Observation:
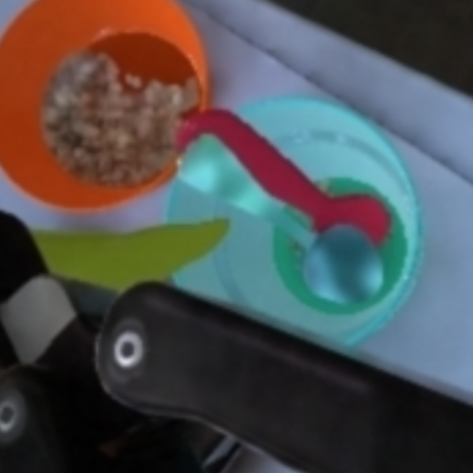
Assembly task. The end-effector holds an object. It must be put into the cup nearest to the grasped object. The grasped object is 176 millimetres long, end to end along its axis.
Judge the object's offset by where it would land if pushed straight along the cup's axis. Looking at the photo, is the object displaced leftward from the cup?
Yes

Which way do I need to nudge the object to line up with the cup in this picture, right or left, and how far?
Right, 20.7 mm

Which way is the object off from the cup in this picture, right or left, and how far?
Left, 20.7 mm

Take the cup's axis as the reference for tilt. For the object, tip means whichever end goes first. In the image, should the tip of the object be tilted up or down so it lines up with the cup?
down

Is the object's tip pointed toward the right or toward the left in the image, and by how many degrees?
Toward the right, 5.2°

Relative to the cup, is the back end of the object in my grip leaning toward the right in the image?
No

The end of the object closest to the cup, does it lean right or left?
It leans right.

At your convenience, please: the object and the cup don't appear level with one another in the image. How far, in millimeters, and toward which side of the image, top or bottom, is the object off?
Toward the bottom, 5.4 mm

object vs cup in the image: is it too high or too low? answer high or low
low

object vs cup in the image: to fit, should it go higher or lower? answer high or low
high
